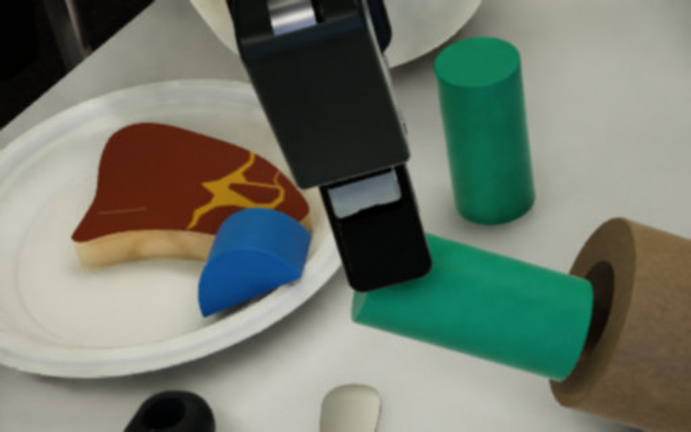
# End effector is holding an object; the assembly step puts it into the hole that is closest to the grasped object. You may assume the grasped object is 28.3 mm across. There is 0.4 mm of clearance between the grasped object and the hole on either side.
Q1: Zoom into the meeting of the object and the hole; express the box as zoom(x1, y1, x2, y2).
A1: zoom(340, 92, 680, 432)
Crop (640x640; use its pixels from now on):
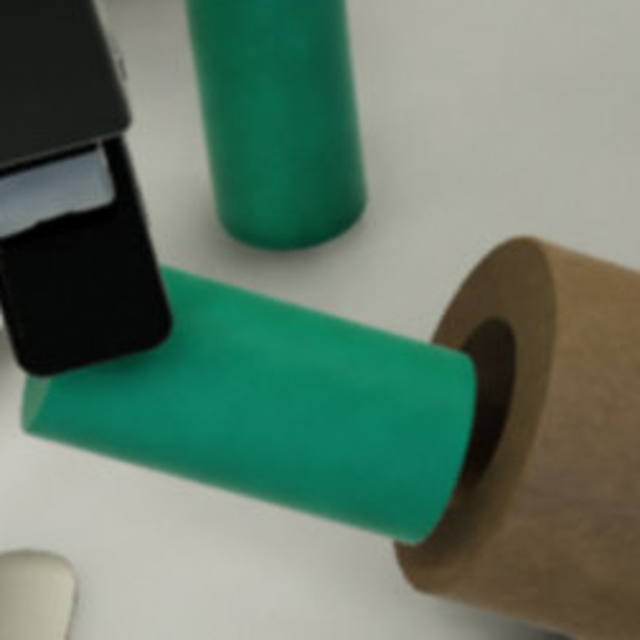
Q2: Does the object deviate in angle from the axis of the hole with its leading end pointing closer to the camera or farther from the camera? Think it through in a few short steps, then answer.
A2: If it were straight, the object would be seen about 70° from end-on
It's seen about 75° from end-on
Its rear end leans 75 - 70 = 5° farther from the camera, so its leading end points closer to the camera
=> closer
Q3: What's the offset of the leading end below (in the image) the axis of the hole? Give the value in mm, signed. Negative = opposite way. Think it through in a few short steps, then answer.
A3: Leading end at (440, 449), hole at (470, 412)
Gap along the axis ≈ 6.8 mm
Pushed straight in, it lands at (483, 462)
Its miss has a component of 44.5 px down in the image
Scale that way ≈ 6.93 px/mm
Offset = 44.5 / 6.93 = 6.4 mm
=> 6.4
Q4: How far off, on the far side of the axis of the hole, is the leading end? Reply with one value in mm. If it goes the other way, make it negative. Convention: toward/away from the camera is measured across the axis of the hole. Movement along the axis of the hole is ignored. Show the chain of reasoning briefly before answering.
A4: Leading end at (440, 449), hole at (470, 412)
Gap along the axis ≈ 6.8 mm
Pushed straight in, it lands at (483, 462)
Its miss has a component of 26.8 px closer to the camera
Scale that way ≈ 2.51 px/mm
Offset = 26.8 / 2.51 = 10.7 mm
=> -10.7
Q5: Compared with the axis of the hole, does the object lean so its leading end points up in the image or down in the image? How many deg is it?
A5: up, 1 degree
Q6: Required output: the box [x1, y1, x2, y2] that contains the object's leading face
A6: [403, 355, 477, 545]
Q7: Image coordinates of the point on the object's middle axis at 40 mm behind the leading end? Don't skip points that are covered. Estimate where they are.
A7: (174, 372)
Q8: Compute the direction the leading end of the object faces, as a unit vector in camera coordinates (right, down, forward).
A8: [0.95, 0.28, 0.12]
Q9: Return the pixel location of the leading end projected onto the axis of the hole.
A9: (428, 399)
